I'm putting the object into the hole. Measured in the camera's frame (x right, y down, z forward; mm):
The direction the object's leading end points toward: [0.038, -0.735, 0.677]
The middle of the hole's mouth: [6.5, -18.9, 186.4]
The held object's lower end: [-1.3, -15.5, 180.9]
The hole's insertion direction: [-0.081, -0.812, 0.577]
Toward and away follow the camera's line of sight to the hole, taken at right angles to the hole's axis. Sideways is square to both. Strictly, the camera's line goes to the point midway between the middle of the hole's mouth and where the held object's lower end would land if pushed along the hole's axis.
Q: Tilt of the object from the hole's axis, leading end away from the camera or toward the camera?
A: Away

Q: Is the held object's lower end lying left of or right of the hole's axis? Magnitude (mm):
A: Left, 8.0 mm

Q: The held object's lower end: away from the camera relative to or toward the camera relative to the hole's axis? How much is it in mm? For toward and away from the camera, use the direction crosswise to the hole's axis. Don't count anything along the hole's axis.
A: Toward, 3.2 mm

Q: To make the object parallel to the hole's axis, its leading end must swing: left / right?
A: Left
